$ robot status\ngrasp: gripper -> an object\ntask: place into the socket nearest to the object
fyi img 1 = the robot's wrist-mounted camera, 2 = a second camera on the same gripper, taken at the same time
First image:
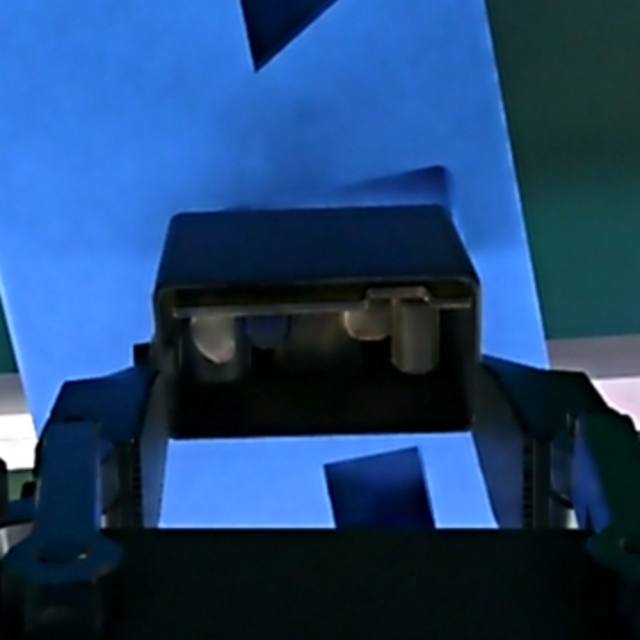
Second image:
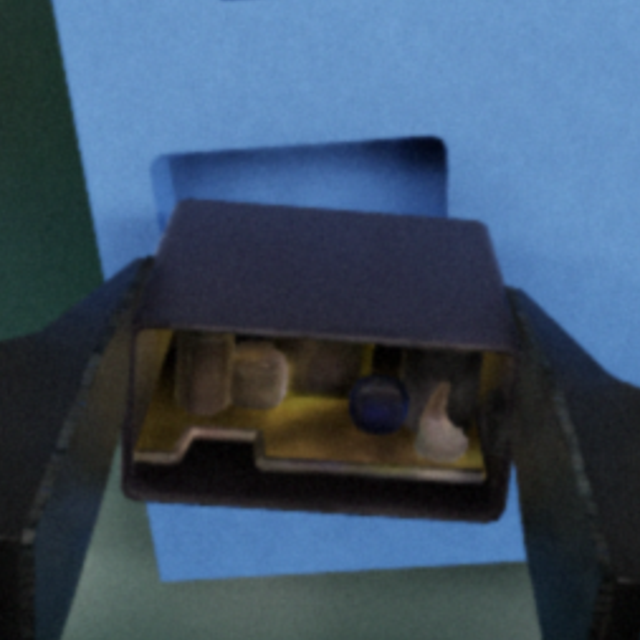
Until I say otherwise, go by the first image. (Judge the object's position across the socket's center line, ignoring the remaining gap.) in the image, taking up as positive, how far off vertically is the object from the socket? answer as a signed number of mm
+1.3 mm
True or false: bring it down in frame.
True
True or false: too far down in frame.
False
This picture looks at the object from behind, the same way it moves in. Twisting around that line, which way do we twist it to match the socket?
Counterclockwise.
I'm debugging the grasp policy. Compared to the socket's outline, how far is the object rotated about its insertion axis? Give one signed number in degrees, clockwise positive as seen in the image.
9.7°
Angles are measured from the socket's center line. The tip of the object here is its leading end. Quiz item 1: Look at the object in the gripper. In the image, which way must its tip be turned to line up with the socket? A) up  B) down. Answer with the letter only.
B
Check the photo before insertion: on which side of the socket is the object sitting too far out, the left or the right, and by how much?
The left, 4.9 mm
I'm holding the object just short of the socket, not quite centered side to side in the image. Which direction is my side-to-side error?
Leftward.
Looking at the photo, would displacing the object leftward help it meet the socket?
No
